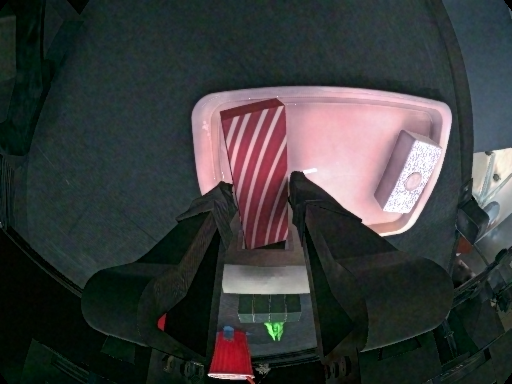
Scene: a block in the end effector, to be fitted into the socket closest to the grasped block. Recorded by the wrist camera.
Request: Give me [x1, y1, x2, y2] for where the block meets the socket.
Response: [170, 50, 380, 260]
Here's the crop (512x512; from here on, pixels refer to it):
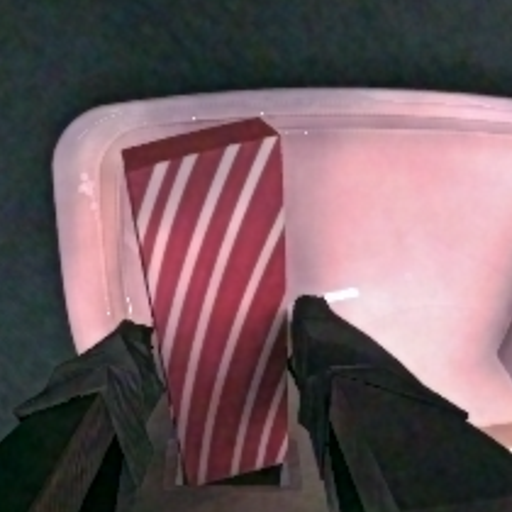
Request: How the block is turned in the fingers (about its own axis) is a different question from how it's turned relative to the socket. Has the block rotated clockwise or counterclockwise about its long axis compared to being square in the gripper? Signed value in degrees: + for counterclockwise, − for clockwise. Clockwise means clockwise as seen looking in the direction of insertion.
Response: 15
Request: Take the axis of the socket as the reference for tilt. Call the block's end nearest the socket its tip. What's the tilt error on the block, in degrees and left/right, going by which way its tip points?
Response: 6° right
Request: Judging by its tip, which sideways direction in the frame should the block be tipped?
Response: Left
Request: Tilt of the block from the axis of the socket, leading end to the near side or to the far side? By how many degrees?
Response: Far side, 2°
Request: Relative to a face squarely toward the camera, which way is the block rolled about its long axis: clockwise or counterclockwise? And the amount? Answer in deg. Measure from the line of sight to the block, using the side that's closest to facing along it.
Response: Counterclockwise, 10°
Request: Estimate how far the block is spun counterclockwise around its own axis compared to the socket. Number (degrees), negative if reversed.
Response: 15
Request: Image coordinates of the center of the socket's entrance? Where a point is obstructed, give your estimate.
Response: [232, 464]
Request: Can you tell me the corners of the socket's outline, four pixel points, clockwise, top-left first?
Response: [179, 443], [285, 444], [289, 486], [176, 485]
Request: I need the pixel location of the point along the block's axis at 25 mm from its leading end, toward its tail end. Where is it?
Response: [223, 382]
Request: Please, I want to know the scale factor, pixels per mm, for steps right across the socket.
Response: 4.1
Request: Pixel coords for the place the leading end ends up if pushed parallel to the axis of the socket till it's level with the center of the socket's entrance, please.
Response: [232, 463]
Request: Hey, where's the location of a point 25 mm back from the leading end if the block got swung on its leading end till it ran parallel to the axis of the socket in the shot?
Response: [236, 379]
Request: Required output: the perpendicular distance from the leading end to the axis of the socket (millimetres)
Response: 0.4 mm
